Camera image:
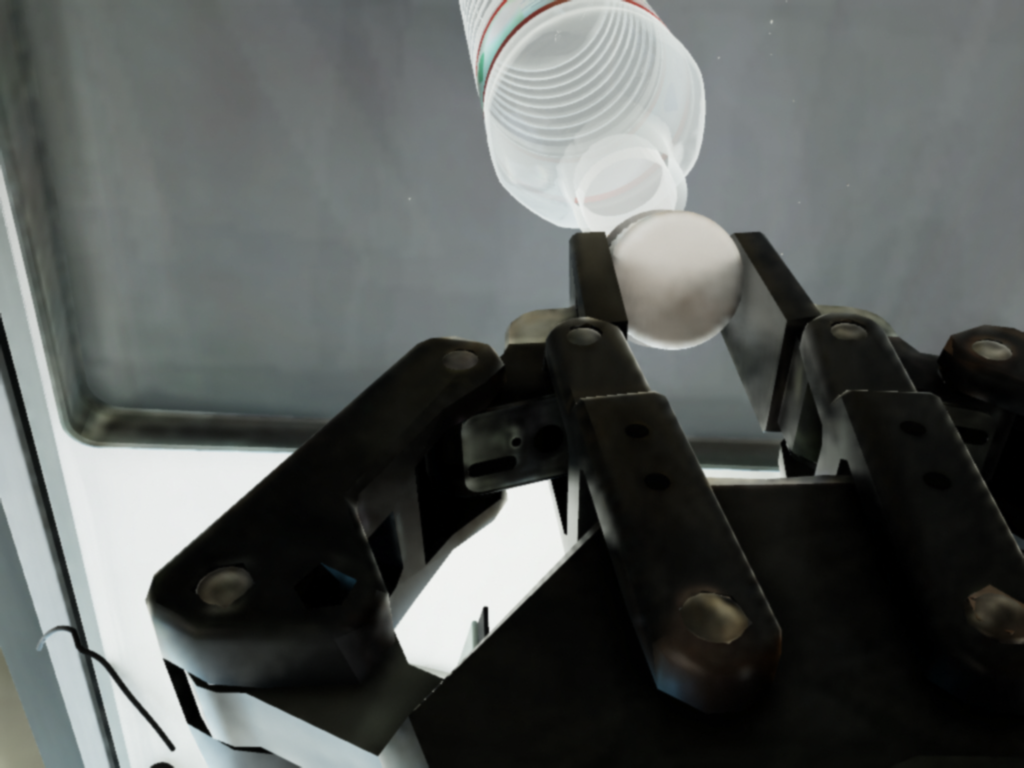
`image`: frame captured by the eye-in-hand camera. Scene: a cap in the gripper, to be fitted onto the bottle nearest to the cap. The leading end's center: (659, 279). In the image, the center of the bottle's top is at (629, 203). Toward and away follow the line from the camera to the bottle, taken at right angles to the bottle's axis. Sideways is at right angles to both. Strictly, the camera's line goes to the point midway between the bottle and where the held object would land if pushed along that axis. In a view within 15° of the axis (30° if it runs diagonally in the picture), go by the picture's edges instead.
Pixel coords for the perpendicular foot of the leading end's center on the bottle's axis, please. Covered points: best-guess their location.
(662, 280)
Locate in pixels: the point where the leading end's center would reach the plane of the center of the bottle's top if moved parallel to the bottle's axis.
(626, 202)
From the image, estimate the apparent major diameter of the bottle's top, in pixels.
98 px
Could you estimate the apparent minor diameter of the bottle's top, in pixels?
83 px
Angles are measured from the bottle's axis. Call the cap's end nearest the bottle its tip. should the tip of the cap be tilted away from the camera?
no
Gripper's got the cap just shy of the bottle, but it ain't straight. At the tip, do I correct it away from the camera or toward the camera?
Toward
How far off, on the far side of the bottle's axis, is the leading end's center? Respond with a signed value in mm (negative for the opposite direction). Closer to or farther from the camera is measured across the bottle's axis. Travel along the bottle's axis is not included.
-0.5
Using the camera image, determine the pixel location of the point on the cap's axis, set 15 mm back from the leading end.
(675, 281)
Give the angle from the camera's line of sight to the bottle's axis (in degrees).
30°
